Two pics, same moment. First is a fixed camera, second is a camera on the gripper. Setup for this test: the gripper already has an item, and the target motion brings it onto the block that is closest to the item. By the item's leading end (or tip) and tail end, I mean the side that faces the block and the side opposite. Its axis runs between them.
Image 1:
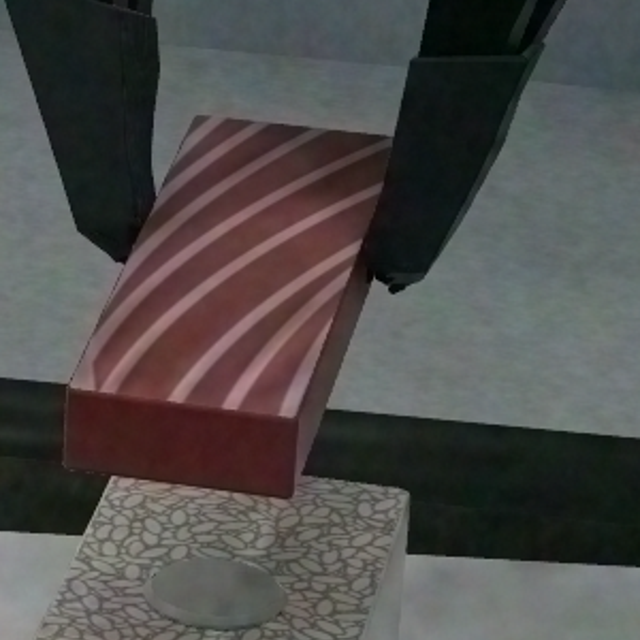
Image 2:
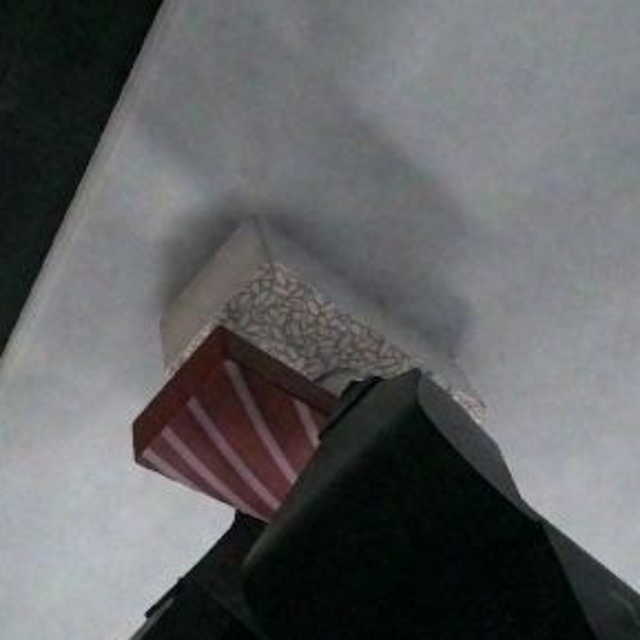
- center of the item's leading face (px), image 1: [237, 337]
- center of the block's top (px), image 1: [216, 587]
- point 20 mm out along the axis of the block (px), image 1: [228, 422]
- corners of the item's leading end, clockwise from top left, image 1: [187, 189], [399, 213], [292, 502], [59, 473]
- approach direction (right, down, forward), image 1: [-0.05, 0.90, 0.43]
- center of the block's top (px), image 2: [339, 400]
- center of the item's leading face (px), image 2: [334, 463]
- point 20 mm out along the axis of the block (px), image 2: [363, 460]
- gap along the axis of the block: 26 mm
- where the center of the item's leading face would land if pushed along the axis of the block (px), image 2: [305, 384]
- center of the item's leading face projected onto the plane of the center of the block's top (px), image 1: [222, 549]

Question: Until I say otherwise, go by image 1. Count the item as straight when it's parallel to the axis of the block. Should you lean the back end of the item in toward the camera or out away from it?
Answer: away

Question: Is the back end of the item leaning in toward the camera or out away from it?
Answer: toward

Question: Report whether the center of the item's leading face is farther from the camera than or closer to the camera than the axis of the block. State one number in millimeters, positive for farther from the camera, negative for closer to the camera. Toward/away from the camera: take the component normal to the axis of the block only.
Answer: 10

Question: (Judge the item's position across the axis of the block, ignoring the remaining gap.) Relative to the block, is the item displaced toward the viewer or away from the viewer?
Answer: Away from the viewer

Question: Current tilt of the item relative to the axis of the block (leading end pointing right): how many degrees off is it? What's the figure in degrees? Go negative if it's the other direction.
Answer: 1

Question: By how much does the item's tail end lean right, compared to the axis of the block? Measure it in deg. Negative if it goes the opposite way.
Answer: -1

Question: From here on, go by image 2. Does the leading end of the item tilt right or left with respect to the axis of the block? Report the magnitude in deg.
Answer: 0°

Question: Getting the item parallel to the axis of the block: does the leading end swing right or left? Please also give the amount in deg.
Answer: 0°

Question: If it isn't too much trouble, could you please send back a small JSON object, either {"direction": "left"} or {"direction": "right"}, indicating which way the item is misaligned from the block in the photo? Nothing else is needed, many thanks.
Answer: {"direction": "left"}
